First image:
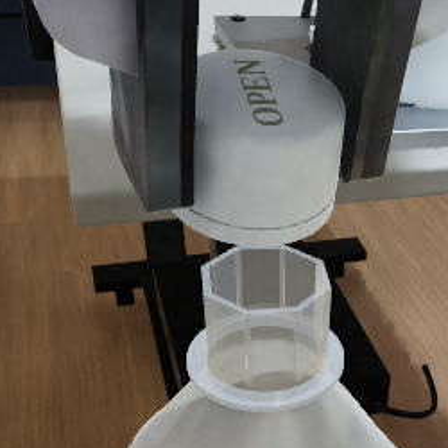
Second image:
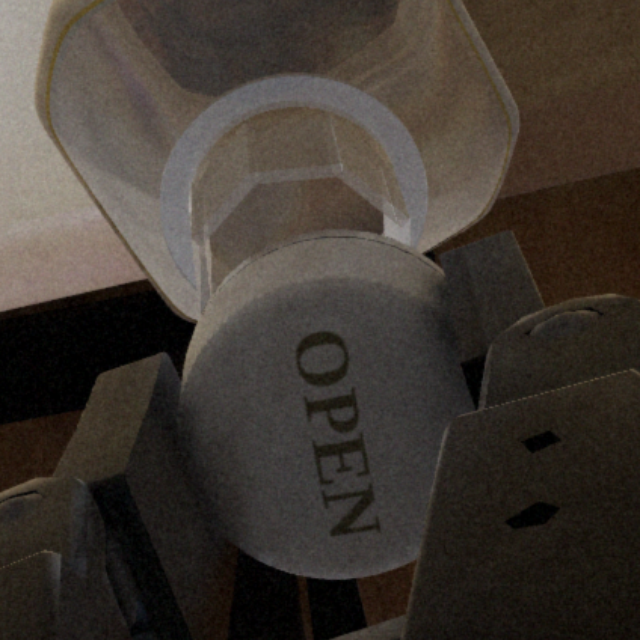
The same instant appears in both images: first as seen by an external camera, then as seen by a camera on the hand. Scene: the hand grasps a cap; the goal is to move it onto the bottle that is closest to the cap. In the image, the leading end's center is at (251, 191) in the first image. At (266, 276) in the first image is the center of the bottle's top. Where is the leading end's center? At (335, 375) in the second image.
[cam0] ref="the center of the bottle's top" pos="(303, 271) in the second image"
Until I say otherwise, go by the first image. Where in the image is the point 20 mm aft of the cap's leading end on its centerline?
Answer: (258, 96)
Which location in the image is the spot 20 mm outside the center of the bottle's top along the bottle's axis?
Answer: (265, 182)
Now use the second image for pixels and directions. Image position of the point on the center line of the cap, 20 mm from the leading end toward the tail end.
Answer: (336, 435)
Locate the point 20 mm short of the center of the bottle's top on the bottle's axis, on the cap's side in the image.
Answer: (315, 351)
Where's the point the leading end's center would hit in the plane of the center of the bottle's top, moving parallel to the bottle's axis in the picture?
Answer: (325, 312)
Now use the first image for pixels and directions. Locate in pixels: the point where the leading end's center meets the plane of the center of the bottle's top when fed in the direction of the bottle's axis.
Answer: (252, 262)
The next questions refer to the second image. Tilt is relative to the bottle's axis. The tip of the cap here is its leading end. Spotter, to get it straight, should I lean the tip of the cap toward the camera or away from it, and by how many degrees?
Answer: Toward the camera, 12°
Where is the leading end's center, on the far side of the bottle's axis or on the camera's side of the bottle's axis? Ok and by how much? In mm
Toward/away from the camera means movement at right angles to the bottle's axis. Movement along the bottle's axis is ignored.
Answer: Far side, 5 mm
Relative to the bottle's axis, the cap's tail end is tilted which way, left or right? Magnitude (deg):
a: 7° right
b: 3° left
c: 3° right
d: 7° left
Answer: b
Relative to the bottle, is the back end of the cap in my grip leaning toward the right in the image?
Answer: No
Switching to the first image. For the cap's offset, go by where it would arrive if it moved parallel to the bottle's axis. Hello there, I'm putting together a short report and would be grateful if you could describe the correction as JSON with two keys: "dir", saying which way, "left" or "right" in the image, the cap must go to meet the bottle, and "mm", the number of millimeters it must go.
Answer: {"dir": "right", "mm": 3}
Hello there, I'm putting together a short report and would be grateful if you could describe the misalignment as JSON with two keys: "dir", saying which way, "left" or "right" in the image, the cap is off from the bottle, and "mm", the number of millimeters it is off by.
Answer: {"dir": "left", "mm": 3}
